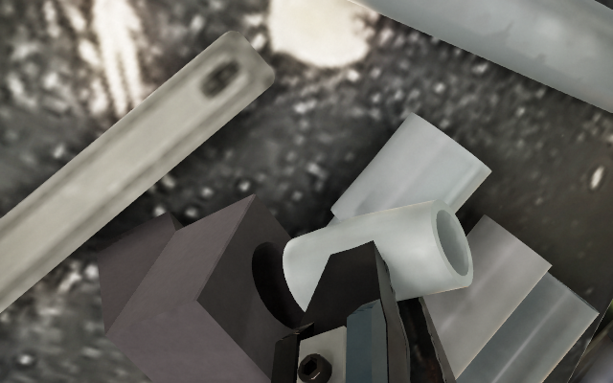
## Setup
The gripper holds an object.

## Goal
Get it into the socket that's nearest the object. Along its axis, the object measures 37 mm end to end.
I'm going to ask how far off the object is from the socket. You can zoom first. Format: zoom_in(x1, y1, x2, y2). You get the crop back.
zoom_in(200, 13, 570, 383)
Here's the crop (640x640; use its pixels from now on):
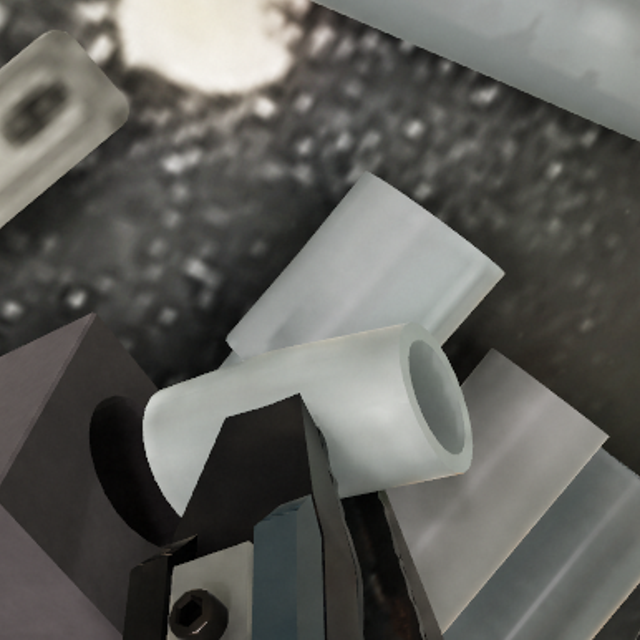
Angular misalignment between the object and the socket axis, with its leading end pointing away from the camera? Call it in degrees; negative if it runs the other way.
+1
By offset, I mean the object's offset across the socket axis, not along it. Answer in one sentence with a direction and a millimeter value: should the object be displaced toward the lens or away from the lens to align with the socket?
It should be displaced 2 mm toward the lens.
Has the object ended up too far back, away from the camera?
Yes
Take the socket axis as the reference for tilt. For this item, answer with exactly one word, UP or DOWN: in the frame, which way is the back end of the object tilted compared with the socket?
DOWN
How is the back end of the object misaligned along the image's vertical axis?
Tilted down
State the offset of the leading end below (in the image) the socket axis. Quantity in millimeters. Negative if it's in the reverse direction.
+1
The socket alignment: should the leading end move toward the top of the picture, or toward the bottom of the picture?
up
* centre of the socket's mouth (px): (145, 472)
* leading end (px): (190, 460)
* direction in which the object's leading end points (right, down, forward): [-0.79, 0.28, 0.55]
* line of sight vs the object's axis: 55°
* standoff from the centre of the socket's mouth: 7 mm
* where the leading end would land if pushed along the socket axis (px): (153, 473)
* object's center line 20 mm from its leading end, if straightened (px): (313, 415)
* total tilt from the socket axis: 5°
